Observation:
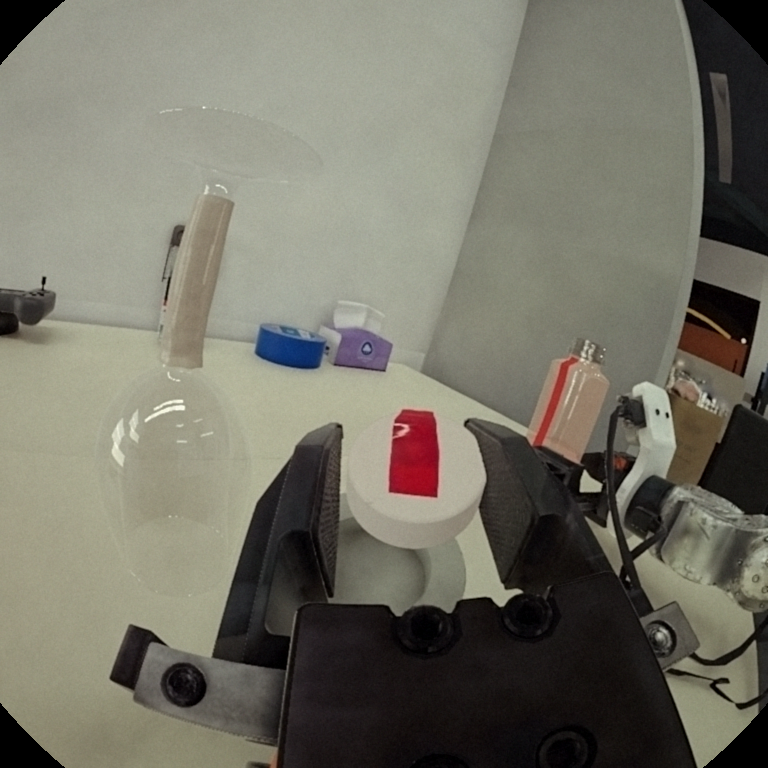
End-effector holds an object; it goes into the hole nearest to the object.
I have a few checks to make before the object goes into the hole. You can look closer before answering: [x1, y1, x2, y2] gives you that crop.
[240, 340, 580, 680]
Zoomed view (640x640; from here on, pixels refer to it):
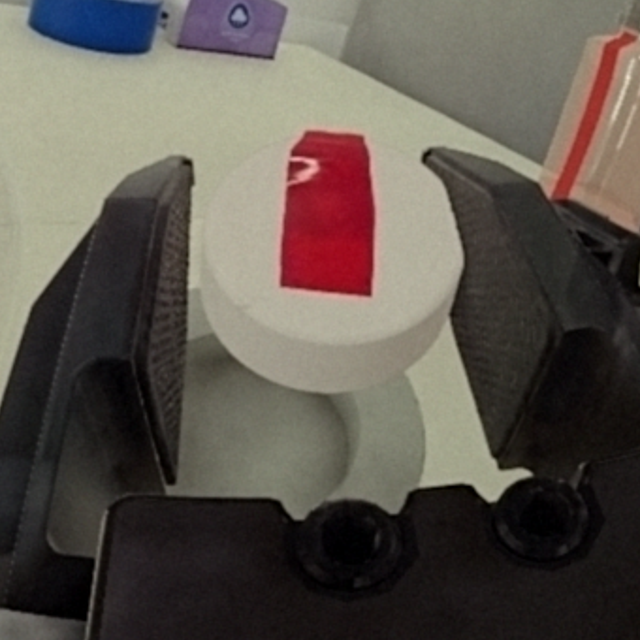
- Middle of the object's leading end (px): (328, 277)
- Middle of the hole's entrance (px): (247, 420)
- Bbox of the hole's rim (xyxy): [131, 330, 359, 525]
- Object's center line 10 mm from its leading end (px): (333, 240)
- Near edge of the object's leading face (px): (307, 392)
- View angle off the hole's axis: 28°
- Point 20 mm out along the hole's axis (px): (256, 362)
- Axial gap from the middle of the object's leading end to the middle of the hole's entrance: 28.8 mm
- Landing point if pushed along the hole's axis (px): (303, 371)
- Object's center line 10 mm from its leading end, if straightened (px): (339, 234)
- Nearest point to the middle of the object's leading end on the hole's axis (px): (262, 331)
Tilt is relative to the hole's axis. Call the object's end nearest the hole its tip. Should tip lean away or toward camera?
toward
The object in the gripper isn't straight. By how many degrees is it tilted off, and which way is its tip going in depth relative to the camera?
8°, tip away from the camera
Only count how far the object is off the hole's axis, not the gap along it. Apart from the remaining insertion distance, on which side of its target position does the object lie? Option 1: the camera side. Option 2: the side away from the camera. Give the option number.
2
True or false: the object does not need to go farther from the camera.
True
